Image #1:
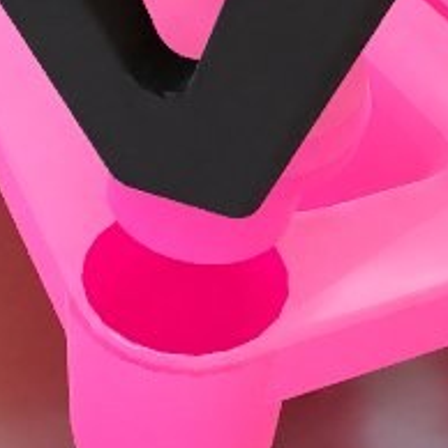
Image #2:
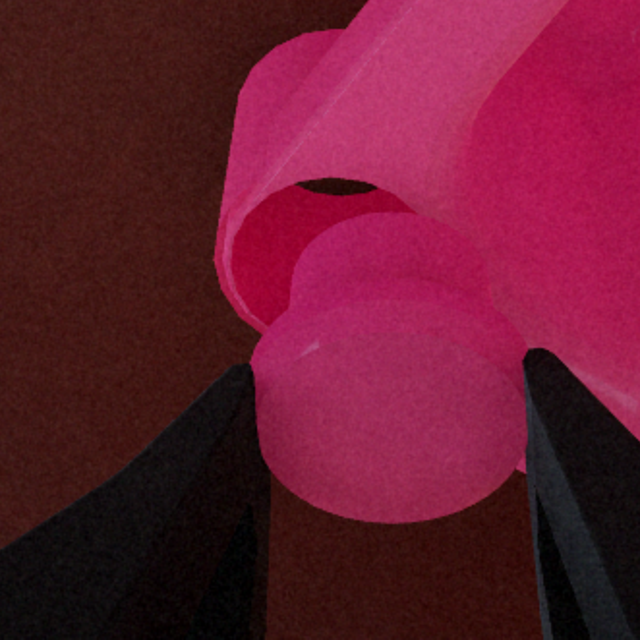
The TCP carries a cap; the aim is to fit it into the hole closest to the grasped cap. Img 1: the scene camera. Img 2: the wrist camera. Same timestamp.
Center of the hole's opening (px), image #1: (184, 275)
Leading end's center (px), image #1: (199, 191)
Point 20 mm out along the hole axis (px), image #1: (196, 144)
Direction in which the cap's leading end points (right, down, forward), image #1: [-0.03, 0.65, 0.76]
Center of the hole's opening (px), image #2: (333, 264)
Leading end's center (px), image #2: (390, 288)
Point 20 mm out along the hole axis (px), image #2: (329, 384)
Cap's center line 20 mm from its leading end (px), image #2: (392, 431)
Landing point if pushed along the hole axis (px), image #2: (390, 248)
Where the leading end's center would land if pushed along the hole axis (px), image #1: (195, 234)
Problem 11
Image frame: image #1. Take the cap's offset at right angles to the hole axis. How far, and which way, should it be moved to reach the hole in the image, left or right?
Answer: 0.8 mm left
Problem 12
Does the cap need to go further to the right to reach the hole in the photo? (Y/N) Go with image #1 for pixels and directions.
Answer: N
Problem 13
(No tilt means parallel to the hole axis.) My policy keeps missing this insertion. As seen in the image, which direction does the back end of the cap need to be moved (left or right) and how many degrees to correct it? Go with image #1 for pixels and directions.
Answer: Left, 5 degrees
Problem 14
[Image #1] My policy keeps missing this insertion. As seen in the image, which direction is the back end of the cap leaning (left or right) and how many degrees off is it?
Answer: Right, 5 degrees
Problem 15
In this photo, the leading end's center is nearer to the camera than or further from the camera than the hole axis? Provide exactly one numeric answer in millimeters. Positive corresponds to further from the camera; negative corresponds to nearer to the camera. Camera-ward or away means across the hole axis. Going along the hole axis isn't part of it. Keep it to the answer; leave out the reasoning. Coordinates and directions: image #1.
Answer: +6.8
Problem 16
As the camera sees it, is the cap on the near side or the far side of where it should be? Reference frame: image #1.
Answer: the far side
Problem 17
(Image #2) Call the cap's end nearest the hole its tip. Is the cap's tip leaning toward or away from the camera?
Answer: It's leaning toward the camera.
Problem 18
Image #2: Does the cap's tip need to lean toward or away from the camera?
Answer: It needs to lean away from the camera.
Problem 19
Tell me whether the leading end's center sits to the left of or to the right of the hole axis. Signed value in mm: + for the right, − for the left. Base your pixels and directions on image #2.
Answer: +6.5
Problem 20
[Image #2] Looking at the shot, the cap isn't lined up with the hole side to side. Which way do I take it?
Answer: Left
